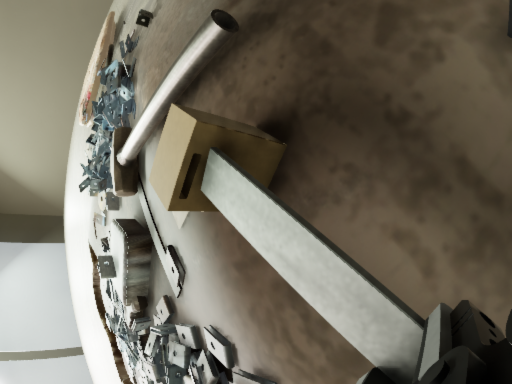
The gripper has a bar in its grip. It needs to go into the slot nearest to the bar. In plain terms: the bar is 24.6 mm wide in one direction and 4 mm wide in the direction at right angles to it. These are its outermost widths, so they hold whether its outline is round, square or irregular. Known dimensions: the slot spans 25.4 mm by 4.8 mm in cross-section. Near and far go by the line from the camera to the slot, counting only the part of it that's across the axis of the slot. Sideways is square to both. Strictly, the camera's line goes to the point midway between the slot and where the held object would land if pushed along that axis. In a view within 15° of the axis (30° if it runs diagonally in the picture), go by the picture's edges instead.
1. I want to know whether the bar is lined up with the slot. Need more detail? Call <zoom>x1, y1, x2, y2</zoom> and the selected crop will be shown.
<zoom>120, 100, 350, 330</zoom>
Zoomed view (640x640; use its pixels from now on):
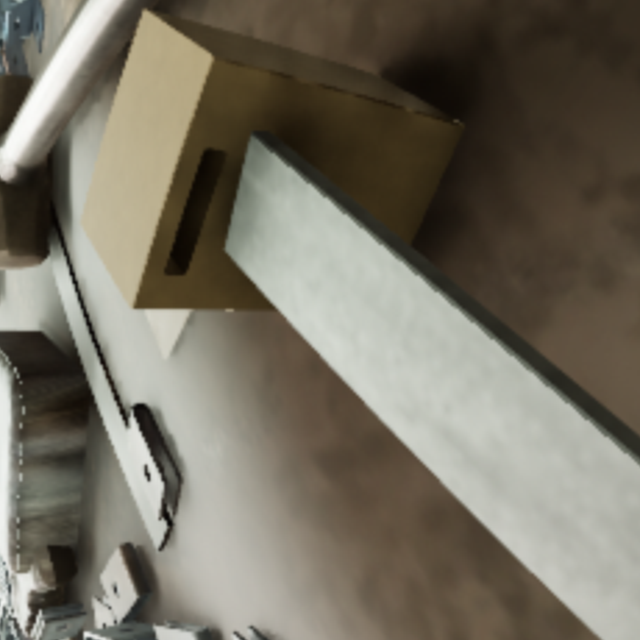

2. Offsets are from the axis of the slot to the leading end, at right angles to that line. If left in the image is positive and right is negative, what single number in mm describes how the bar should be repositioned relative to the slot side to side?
+9 mm

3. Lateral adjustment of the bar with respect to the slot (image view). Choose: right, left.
Left

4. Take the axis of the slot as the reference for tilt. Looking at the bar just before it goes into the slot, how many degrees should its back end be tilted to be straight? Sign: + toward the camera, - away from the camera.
+4°

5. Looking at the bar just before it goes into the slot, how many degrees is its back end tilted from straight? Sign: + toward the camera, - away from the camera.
-4°

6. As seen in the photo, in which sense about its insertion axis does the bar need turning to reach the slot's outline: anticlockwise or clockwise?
clockwise

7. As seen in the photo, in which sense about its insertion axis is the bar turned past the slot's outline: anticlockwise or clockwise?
anticlockwise
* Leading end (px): (244,191)
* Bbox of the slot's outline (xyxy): [163, 147, 228, 275]
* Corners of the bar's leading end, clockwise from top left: (250,129), (269,129), (240,248), (222,250)
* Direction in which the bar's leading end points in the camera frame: [-0.61, -0.53, 0.58]
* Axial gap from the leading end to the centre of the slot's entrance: 1 mm
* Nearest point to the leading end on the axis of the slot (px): (197,217)
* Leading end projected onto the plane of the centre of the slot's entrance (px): (241,188)
